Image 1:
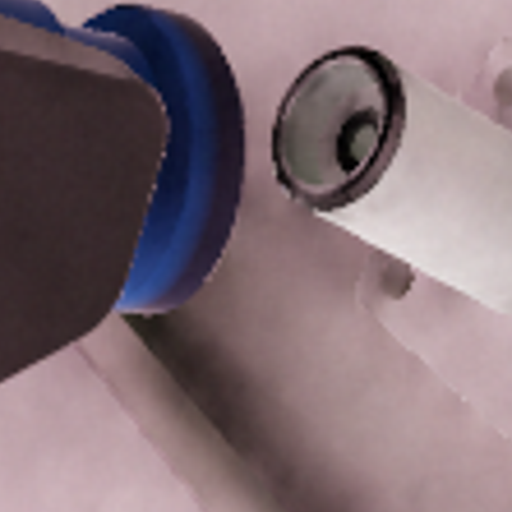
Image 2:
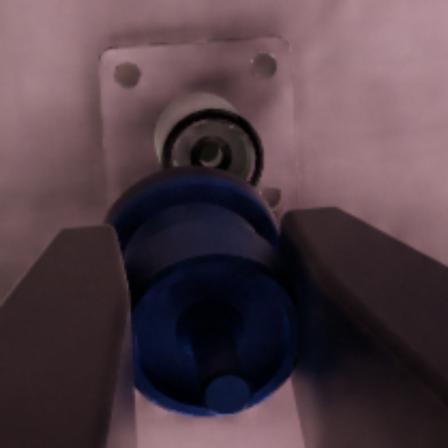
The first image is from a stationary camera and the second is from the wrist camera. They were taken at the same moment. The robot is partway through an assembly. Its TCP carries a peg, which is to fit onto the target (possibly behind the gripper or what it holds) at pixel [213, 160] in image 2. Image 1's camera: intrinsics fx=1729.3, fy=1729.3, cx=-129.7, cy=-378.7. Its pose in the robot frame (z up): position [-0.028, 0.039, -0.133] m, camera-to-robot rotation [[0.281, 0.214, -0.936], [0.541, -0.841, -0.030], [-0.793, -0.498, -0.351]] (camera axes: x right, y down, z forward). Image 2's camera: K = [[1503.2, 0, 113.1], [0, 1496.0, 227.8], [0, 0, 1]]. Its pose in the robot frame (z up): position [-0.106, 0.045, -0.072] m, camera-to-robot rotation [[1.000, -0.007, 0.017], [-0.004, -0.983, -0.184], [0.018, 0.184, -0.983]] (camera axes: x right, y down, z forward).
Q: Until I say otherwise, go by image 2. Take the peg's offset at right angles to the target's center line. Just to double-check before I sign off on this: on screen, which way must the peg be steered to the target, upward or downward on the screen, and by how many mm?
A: Upward, 6.1 mm
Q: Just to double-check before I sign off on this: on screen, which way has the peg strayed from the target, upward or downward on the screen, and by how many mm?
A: Downward, 6.1 mm
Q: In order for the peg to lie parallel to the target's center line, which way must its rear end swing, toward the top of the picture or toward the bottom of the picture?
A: up
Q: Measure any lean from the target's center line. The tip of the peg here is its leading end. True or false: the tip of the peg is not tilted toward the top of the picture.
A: False
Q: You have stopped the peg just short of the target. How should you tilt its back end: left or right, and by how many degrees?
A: Left, 3°
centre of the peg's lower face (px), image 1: [161, 159]
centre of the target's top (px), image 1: [330, 123]
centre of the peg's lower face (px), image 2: [187, 246]
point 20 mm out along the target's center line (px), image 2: [237, 200]
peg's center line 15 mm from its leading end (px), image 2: [212, 340]
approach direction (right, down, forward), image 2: [-0.02, -0.18, 0.98]
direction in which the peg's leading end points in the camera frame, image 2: [-0.07, -0.43, 0.90]
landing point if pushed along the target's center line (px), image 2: [183, 233]
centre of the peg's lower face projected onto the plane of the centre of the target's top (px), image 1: [238, 200]
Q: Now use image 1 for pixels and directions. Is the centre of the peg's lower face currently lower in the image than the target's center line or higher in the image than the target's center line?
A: lower
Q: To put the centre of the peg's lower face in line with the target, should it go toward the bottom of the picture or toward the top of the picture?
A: up
